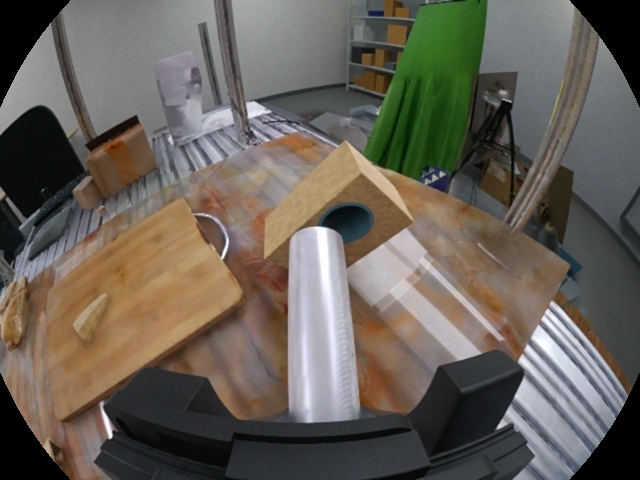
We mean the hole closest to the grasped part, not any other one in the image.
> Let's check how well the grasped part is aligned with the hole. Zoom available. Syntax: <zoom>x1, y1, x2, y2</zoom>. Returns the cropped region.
<zoom>220, 200, 500, 480</zoom>
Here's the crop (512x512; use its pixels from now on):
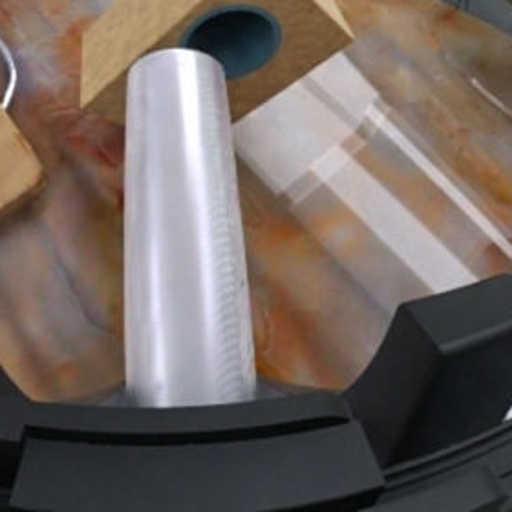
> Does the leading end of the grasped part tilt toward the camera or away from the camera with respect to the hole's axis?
Toward
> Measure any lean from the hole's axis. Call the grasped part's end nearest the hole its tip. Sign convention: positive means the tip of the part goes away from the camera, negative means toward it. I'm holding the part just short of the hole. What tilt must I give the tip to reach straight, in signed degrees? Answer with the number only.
5.0
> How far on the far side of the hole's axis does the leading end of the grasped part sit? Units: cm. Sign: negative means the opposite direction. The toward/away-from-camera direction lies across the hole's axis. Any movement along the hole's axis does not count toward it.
-0.5
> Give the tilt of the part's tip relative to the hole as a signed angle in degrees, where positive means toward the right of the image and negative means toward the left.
+5.7°
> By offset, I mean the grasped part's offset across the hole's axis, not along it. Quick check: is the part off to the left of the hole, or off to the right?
It's off to the left.
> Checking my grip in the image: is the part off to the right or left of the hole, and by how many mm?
Left, 27 mm
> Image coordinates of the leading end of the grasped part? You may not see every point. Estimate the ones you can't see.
[176, 77]
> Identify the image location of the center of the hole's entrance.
[231, 45]
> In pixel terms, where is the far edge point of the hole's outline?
[235, 74]
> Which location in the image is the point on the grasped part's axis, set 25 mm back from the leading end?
[178, 129]
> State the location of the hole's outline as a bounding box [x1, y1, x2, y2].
[185, 10, 275, 75]
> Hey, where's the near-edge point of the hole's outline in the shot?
[226, 11]
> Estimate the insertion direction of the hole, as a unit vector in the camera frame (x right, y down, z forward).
[-0.13, -0.74, 0.66]
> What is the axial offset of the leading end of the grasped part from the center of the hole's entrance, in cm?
1.6 cm
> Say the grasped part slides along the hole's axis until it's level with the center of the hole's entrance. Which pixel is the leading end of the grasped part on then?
[171, 50]
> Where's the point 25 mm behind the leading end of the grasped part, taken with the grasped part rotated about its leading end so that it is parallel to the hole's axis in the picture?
[183, 126]
